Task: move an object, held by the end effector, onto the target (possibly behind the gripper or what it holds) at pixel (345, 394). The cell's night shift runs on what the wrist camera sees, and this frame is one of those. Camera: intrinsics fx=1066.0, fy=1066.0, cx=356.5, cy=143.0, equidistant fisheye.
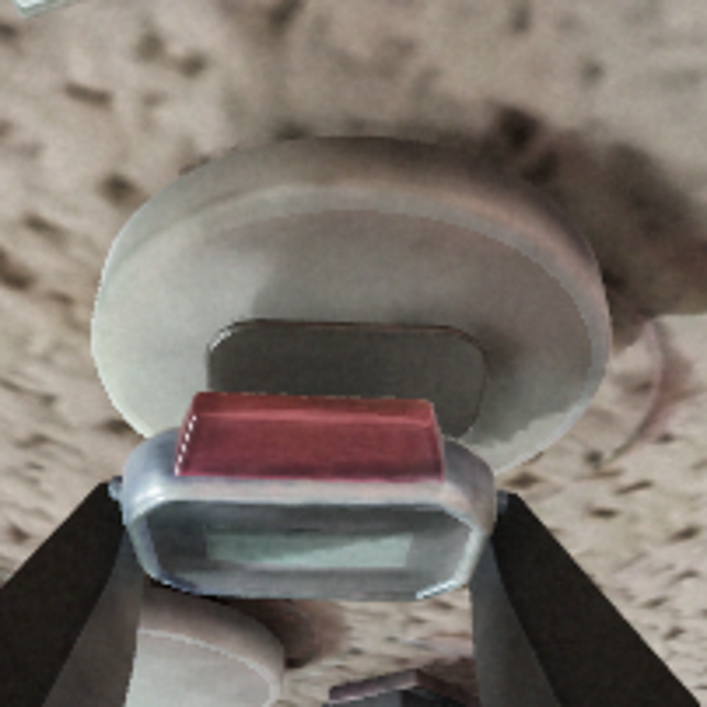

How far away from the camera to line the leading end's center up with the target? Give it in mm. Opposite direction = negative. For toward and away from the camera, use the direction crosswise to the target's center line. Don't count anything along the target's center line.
1
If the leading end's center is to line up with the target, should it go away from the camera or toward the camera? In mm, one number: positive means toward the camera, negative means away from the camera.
-1
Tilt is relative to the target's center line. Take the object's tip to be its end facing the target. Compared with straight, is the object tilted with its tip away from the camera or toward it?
It's tilted with its tip toward the camera.
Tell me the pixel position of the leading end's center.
(309, 487)
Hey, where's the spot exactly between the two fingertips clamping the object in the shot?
(327, 508)
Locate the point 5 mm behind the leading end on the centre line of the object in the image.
(307, 533)
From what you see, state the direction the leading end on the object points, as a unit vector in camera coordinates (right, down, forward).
[0.00, -0.72, 0.69]
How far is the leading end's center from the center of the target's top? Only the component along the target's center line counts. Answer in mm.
12 mm
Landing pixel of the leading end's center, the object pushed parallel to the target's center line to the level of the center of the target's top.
(312, 389)
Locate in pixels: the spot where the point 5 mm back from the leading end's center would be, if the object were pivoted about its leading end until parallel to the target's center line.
(307, 531)
